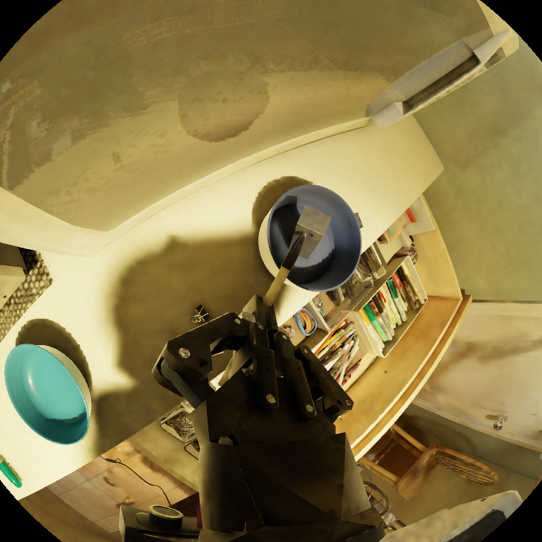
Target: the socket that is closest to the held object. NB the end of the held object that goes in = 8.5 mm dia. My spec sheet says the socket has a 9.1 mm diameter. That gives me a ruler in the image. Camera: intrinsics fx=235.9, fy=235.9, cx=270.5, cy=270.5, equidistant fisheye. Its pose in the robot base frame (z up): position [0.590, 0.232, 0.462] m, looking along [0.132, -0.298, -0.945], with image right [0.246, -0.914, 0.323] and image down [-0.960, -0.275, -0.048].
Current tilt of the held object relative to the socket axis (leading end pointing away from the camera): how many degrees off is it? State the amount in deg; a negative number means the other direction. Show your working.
If it were straight, the held object would be seen about 67° from end-on
It's seen about 74° from end-on
Its tail end leans 74 - 67 = 7° further from the camera, so its leading end points nearer to the camera
Answer: -7
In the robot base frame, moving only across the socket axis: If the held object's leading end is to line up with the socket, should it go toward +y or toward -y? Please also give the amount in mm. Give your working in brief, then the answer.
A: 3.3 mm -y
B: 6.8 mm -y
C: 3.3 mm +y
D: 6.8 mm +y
Move to the right ≈ 2.9 mm, along [-0.18, -0.92, 0.34]
Move further from the camera ≈ 2.0 mm, along [-0.07, -0.33, -0.94]
y: 2.9 × -0.92 + 2.0 × -0.33 = -3.3 mm
Answer: A
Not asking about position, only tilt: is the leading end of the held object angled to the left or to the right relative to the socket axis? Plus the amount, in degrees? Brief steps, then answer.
Leading end at [304, 233]
50 mm back along its center line: [276, 286]
If it were straight, that would be at [280, 287]
The difference has a component of 3.9 px to the left
At about 1.26 px/mm, that's 3.9 / 1.26 = 3.1 mm
Its tail end leans asin(3.1 / 50) = 4° that way, so its leading end points to the right
Answer: Right, 4°
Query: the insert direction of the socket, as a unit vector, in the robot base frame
[0.98, -0.19, 0.00]
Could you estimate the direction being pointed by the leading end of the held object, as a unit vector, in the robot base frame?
[0.97, -0.21, 0.13]
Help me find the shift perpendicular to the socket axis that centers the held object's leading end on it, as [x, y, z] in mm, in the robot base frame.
[-0.7, -3.4, -0.9]
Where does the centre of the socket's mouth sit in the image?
[308, 233]
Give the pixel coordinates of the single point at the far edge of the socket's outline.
[307, 235]
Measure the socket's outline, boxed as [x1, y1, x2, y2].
[303, 230, 313, 236]
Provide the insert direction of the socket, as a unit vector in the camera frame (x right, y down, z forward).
[0.42, -0.89, 0.19]
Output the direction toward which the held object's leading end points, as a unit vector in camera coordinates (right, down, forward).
[0.47, -0.88, 0.07]
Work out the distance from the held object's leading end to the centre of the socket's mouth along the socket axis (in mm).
1.5 mm
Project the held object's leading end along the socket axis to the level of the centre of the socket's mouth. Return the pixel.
[305, 231]
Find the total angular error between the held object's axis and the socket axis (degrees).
8°
